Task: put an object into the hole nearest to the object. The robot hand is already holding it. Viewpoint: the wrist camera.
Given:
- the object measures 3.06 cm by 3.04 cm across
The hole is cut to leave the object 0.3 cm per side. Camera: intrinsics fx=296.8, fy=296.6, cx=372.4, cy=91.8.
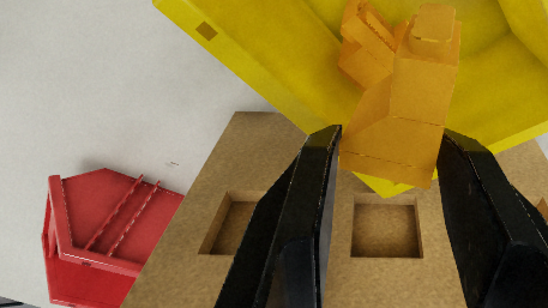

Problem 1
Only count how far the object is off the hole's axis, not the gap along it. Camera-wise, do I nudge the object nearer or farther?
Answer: farther
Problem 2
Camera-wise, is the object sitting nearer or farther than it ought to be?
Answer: nearer
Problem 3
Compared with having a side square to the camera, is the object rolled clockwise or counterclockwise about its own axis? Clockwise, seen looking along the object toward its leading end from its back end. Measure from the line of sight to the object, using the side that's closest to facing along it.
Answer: Clockwise
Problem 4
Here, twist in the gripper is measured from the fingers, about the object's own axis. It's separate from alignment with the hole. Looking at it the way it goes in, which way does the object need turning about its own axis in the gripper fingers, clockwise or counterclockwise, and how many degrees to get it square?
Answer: 16° counterclockwise
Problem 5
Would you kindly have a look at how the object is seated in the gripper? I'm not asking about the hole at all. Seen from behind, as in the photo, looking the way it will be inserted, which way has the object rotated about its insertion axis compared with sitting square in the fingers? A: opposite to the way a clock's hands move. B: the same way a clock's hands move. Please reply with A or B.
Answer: B
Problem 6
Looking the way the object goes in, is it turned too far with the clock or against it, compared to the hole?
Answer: With it
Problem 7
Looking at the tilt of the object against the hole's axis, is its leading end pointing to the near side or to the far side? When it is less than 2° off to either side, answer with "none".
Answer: none
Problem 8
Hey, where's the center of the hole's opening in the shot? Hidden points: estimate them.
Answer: (385, 222)
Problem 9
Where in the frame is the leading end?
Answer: (392, 146)
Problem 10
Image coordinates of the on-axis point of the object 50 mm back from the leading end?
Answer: (406, 16)
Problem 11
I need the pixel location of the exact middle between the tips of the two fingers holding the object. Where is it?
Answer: (388, 131)
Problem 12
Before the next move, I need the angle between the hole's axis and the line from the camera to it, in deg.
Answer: 30°
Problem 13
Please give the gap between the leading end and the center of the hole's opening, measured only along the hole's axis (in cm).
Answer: 6.92 cm
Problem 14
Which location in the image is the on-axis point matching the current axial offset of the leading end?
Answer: (392, 128)
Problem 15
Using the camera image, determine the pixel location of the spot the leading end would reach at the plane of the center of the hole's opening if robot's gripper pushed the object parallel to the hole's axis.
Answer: (385, 240)
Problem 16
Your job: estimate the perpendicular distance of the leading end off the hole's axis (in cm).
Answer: 0.98 cm
